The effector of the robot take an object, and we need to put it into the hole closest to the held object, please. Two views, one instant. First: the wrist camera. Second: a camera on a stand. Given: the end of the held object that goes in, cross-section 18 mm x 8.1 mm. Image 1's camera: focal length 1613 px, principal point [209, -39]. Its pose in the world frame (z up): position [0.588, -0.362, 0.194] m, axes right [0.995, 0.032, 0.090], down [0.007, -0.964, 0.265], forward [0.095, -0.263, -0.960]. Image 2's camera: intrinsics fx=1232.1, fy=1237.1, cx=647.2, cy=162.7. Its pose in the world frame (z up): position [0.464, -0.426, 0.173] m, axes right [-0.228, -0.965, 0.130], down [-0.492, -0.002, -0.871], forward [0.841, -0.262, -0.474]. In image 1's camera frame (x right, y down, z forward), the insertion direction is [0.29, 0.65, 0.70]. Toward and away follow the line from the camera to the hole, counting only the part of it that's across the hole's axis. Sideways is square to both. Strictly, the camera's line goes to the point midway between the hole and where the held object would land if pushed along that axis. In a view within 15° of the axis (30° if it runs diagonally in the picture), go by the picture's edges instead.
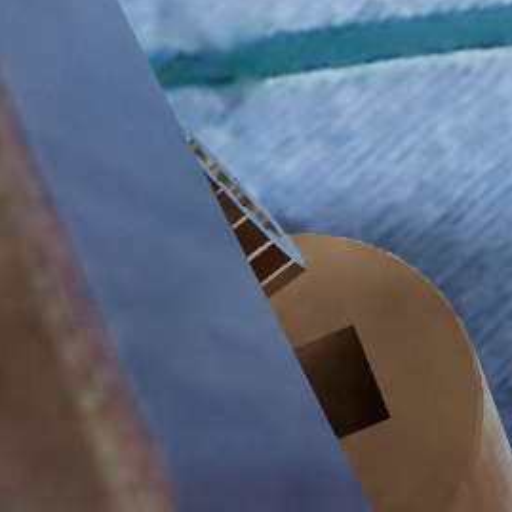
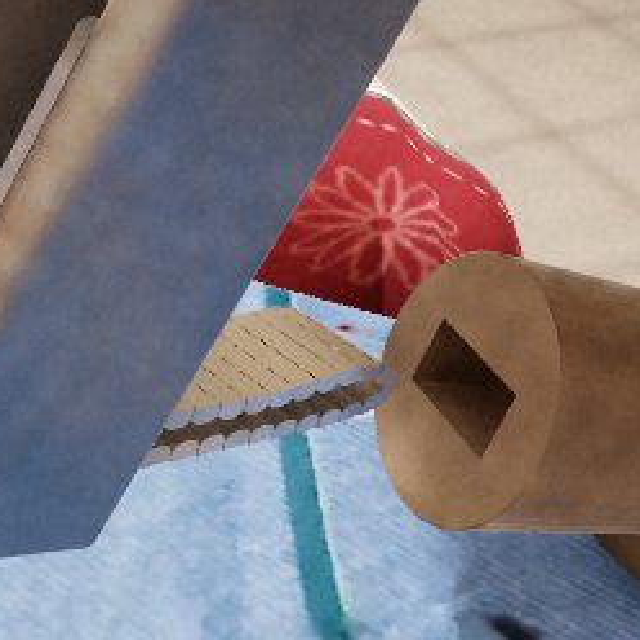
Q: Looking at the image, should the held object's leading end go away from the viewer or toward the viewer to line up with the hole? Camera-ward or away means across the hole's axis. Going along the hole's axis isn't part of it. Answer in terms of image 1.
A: away
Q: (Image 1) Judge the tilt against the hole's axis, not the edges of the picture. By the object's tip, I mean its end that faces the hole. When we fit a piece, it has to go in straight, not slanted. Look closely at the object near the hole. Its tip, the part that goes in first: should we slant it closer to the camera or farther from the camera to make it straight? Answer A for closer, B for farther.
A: B
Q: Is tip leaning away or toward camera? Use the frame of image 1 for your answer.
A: toward
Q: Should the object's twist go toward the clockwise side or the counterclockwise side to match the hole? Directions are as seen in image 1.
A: clockwise
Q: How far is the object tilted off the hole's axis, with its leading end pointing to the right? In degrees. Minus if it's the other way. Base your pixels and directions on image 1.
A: 13
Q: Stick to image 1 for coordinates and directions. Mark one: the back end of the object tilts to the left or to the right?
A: left
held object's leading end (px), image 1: [224, 319]
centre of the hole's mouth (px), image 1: [273, 410]
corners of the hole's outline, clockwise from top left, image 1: [162, 404], [353, 324], [390, 417], [190, 501]
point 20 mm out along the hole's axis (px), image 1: [215, 309]
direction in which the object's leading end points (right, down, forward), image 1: [0.54, 0.61, 0.58]
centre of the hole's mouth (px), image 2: [461, 386]
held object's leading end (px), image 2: [352, 355]
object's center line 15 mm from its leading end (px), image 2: [267, 370]
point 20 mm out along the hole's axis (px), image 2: [354, 372]
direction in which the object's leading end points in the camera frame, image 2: [0.52, 0.01, 0.86]
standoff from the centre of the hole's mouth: 21 mm
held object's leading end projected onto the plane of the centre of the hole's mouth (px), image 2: [465, 372]
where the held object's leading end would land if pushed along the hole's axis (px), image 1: [286, 426]
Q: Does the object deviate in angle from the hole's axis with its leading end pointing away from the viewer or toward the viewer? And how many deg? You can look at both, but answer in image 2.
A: 9 deg away
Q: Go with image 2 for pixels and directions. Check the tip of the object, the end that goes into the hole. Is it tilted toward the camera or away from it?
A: Away from it
